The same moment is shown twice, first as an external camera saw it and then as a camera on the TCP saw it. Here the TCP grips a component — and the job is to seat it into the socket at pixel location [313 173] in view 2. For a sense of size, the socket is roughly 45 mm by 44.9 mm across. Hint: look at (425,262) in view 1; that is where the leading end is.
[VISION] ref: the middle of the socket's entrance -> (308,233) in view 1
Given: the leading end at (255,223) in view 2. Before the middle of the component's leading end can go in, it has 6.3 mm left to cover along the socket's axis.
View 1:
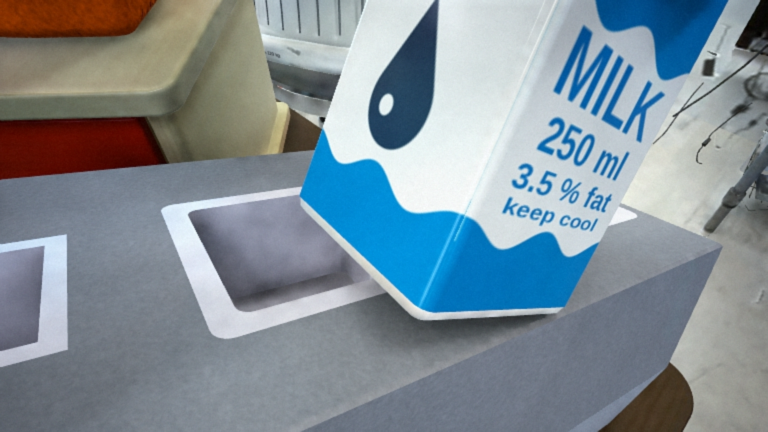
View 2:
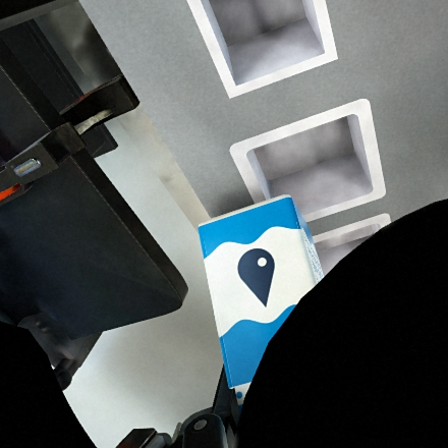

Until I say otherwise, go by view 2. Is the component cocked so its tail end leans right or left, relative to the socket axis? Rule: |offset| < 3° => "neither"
neither
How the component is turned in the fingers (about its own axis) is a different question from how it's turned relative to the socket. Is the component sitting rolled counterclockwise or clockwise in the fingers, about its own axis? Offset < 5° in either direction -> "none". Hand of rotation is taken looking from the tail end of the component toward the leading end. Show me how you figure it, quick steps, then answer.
Across its leading end, its midline runs from (213,237) to (298,208)
Square in the fingers, that would run from (213,236) to (298,209)
So it's rolled about 2° counterclockwise
=> none
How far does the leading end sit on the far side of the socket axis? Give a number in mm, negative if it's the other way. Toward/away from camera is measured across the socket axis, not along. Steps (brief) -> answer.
View 2: leading end at (255,223), socket at (313,173)
View 1: leading end at (425,262), socket at (308,233)
Let g be the gap along the axis, d the offset away from view 2's camera, and s the offset to the right in view 2
s ≈ -28.8 mm
In view 2 it looks 11.5 mm out along the axis: 0.69 g + 0.72 d + 0.08 s = 11.5
In view 1 it looks 21.8 mm across the axis (right is positive): 0.95 d - 0.33 s = 21.8
Solving: g = 6.5 mm, d = 12.9 mm
=> 12.9
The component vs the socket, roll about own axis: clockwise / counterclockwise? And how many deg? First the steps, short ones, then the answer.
Across its leading end, its midline runs from (213,237) to (298,208)
Matched to the socket, that would run from (213,236) to (298,209)
So it's rolled about 2° counterclockwise
=> counterclockwise, 2°
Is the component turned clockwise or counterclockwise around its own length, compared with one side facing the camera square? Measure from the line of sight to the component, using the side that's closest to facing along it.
counterclockwise
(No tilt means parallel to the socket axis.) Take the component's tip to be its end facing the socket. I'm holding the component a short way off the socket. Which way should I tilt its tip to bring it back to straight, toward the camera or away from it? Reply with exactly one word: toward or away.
away
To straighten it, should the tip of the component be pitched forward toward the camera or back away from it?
The tip should be pitched back away from the camera.
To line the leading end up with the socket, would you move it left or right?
right
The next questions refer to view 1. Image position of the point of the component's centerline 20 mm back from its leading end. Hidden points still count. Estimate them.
(468,163)
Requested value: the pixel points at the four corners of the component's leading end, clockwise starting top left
(292,207), (430,227), (560,318), (415,328)
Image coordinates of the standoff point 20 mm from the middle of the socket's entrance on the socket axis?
(309,150)
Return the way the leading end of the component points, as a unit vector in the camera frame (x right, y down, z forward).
[-0.36, 0.90, 0.25]
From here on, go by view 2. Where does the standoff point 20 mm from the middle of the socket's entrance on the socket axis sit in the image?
(325,207)
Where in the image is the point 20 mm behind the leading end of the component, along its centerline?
(266,266)
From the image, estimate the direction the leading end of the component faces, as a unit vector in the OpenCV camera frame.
[-0.23, -0.87, 0.44]
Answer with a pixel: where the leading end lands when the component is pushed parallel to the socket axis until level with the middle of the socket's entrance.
(253,212)
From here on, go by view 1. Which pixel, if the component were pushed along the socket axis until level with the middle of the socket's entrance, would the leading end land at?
(421,289)
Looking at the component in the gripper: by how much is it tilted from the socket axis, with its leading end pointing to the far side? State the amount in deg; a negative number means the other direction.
-9
